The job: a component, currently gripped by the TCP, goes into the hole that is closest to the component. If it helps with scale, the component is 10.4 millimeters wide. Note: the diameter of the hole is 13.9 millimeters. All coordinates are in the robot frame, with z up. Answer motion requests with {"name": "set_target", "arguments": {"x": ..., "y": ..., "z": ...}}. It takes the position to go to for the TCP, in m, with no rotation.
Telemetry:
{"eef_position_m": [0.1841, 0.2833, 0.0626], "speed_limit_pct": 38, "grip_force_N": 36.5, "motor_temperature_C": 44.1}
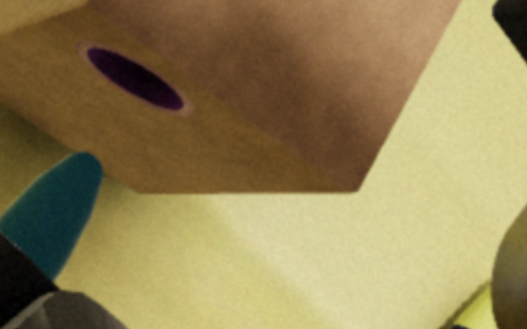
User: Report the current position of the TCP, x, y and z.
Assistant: [0.1841, 0.2833, 0.0626]
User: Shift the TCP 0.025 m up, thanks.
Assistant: {"name": "set_target", "arguments": {"x": 0.1841, "y": 0.2833, "z": 0.0876}}
